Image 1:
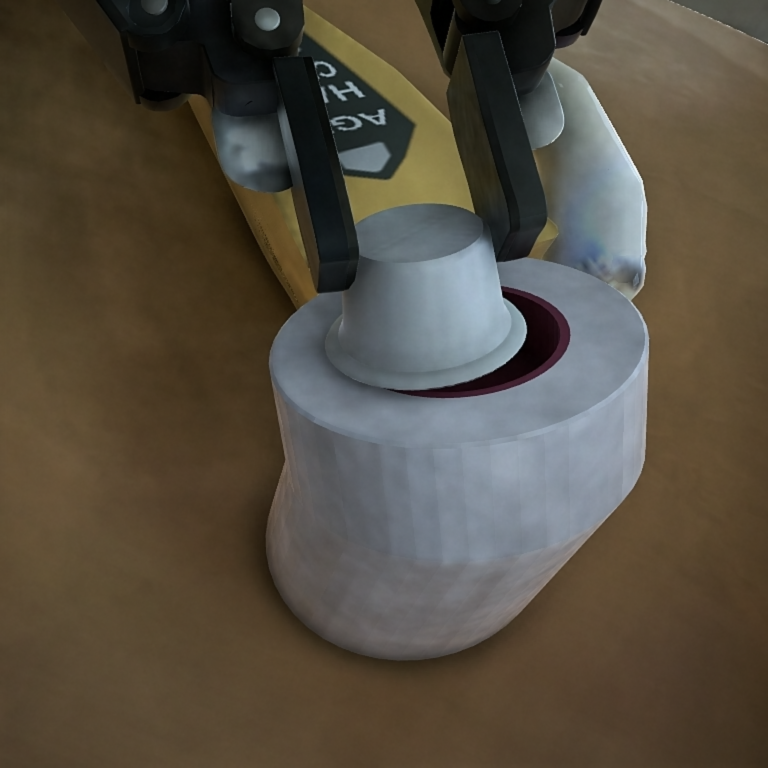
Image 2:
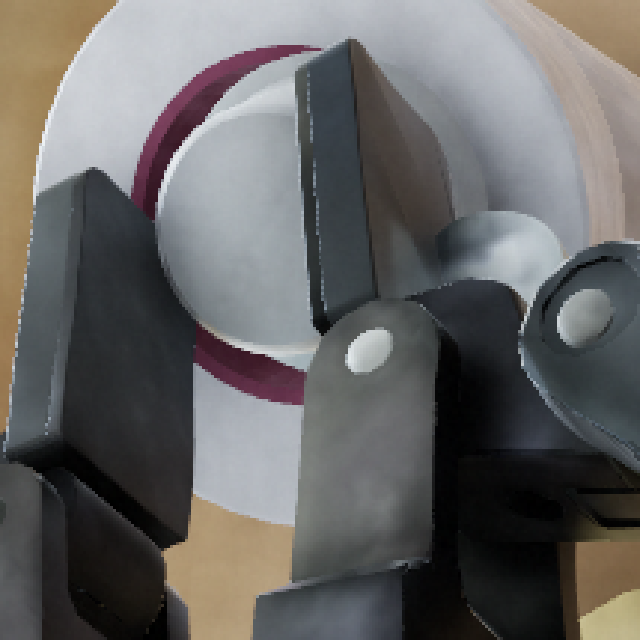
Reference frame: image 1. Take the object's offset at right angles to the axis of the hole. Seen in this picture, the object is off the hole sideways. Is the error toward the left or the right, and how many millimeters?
Toward the left, 5.9 mm

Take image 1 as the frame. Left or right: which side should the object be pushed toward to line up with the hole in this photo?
right
